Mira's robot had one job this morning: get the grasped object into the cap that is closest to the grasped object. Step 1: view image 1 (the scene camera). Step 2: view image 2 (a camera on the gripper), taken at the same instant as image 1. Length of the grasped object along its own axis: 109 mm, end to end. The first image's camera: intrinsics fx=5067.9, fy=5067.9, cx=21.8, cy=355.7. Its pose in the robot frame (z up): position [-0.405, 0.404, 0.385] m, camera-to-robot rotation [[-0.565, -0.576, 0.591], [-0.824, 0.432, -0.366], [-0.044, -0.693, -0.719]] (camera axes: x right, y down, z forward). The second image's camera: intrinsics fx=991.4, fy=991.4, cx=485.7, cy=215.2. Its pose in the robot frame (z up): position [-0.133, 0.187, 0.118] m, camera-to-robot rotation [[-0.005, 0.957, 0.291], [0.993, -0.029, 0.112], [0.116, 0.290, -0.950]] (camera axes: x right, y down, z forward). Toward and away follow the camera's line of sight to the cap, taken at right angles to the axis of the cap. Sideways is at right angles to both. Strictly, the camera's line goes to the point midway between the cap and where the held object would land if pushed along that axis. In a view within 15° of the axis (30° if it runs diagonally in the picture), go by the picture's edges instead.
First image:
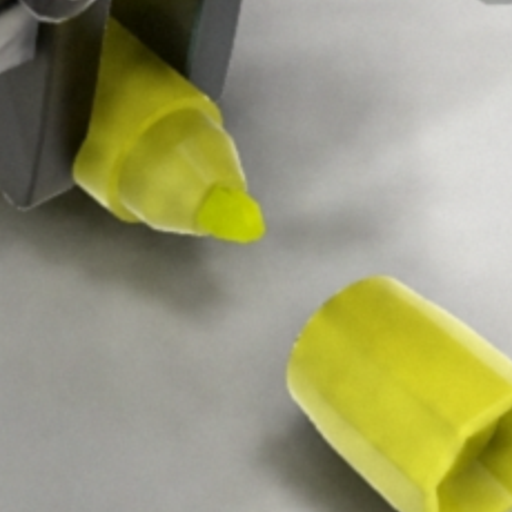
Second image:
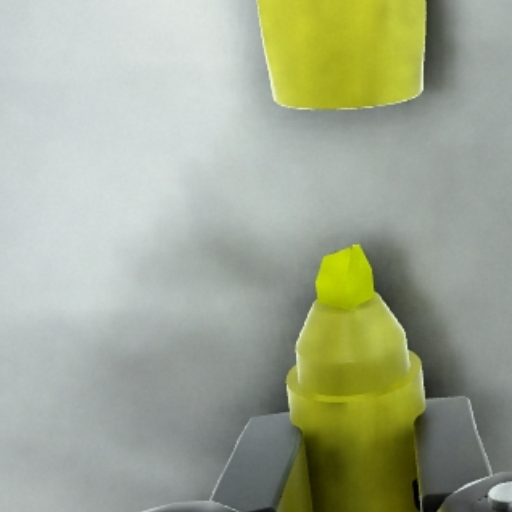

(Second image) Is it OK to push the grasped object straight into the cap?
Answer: Yes. It's lined up and straight, so guide it straight in.
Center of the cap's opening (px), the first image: (345, 340)
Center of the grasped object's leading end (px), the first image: (258, 240)
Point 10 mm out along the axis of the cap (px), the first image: (284, 286)
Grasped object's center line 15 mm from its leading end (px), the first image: (168, 163)
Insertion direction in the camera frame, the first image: [0.60, 0.56, -0.57]
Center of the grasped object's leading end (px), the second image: (343, 243)
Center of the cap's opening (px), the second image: (349, 95)
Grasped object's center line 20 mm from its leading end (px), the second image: (360, 402)
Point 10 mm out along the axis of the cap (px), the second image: (356, 184)
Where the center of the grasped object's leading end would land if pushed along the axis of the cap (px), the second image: (330, 97)
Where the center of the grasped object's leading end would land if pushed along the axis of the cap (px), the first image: (360, 329)

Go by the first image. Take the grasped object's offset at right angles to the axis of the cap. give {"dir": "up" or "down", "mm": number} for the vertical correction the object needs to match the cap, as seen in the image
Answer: {"dir": "down", "mm": 2}
